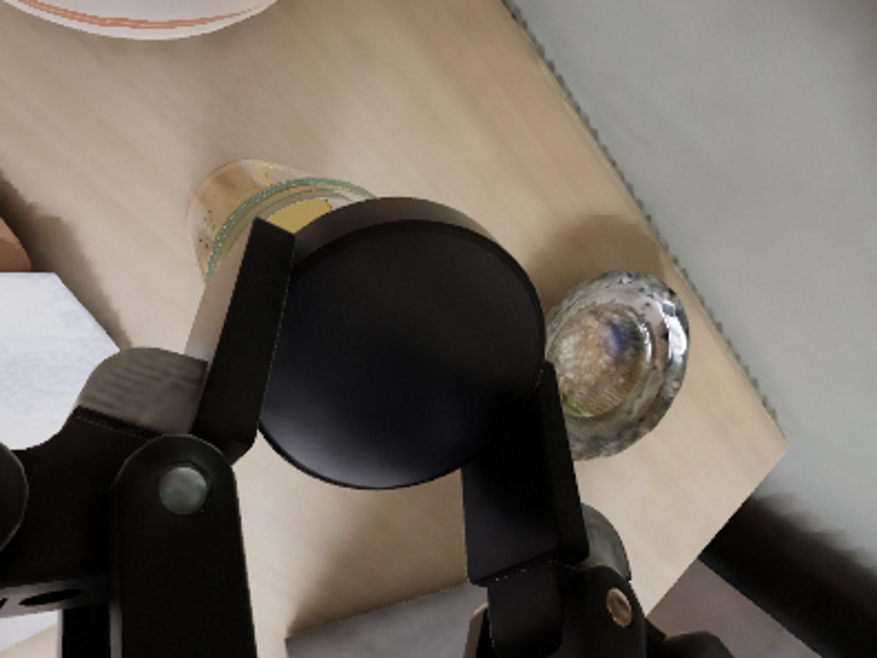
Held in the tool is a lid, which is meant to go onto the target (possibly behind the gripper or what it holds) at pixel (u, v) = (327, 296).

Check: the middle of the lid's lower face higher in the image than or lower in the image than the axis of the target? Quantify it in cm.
0.07 cm lower
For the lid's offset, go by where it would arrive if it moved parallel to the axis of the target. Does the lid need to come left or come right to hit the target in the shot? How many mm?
Left, 4.1 mm
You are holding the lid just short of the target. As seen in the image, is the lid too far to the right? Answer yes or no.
Yes
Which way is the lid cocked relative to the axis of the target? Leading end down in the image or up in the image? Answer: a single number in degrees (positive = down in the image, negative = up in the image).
-8.6
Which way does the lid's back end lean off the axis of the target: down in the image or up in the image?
Down
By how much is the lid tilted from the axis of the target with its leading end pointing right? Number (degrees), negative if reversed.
8.8
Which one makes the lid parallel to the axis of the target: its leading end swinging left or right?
Left
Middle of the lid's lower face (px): [387, 334]
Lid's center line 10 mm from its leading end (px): [400, 363]
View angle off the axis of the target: 21.9°
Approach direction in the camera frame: [-0.37, -0.26, 0.89]
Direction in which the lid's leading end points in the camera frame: [-0.22, -0.41, 0.89]
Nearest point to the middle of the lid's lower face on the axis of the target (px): [366, 333]
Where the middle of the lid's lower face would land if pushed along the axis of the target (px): [346, 297]
